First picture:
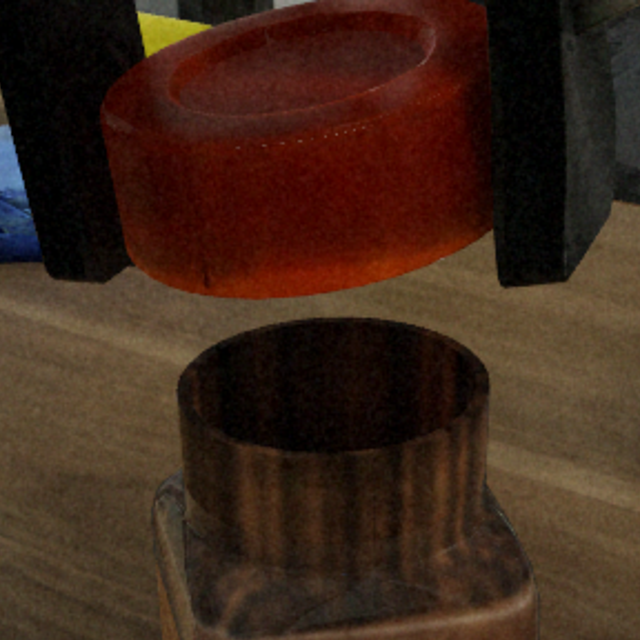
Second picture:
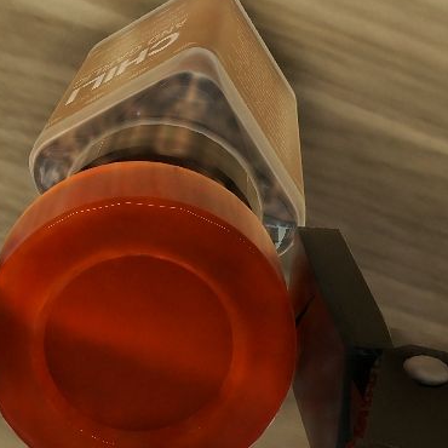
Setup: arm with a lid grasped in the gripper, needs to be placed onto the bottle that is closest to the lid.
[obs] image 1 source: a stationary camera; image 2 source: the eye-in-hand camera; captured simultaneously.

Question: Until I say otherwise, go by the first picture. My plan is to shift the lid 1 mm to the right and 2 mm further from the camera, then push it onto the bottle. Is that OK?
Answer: Not yet. Tilt the lid's back end 7° to the right and 3° further from the camera, pivoting on its leading end. Then make that move, and push it straight on.
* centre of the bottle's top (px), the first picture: (331, 381)
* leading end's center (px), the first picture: (322, 204)
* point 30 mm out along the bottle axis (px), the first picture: (326, 135)
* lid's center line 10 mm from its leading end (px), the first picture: (308, 118)
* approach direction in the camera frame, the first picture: [0.08, 0.84, 0.53]
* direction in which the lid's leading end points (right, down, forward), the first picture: [0.21, 0.81, 0.55]
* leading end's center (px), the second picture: (138, 301)
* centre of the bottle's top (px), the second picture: (152, 247)
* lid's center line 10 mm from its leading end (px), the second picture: (137, 330)
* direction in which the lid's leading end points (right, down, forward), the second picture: [0.04, -0.22, 0.97]
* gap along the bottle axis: 23 mm
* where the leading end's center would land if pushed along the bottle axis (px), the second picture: (153, 237)
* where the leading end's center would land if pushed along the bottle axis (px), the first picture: (326, 388)
